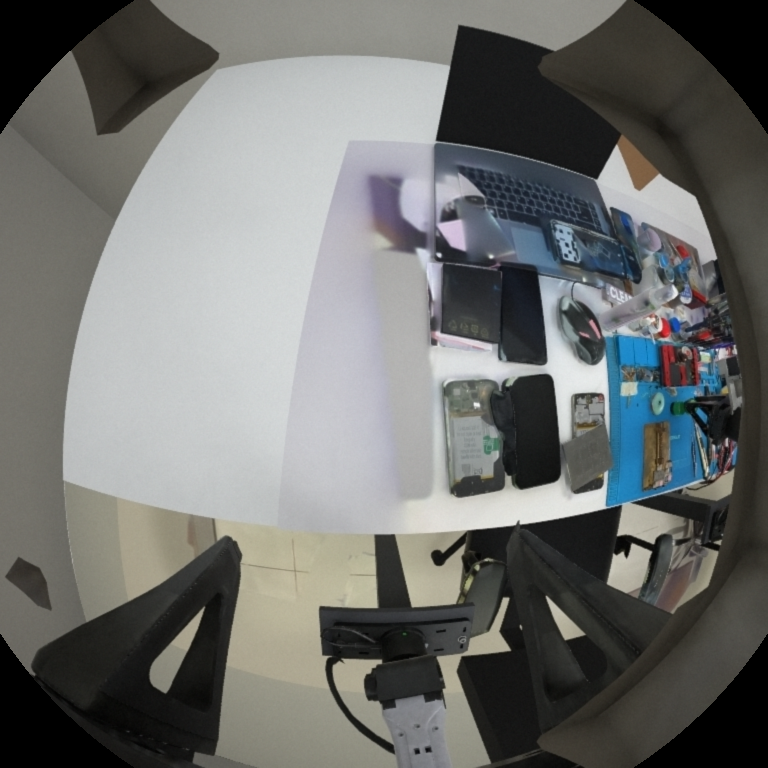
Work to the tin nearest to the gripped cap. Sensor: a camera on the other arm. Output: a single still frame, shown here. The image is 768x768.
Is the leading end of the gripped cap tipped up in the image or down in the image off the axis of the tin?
Down
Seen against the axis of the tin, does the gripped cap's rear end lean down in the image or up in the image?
Up
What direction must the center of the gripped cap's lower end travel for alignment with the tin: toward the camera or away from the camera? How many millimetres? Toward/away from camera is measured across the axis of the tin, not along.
Can't tell exactly from this view: somewhere between 18.0 mm toward and 1.0 mm toward. I'd look again from closer, or from another side.
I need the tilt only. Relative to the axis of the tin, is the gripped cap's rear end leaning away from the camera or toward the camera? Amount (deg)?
5° toward
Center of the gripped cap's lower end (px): [688, 407]
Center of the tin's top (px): [682, 408]
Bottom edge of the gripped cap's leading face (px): [689, 415]
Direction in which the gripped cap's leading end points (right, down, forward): [0.04, 0.38, 0.92]
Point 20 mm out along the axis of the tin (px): [689, 407]
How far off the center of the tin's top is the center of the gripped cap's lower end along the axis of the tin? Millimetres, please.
Unclear at this size: probably 1 to 72 mm. A closer look would settle it.
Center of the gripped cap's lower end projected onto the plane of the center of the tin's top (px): [684, 408]
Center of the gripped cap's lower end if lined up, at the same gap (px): [685, 407]
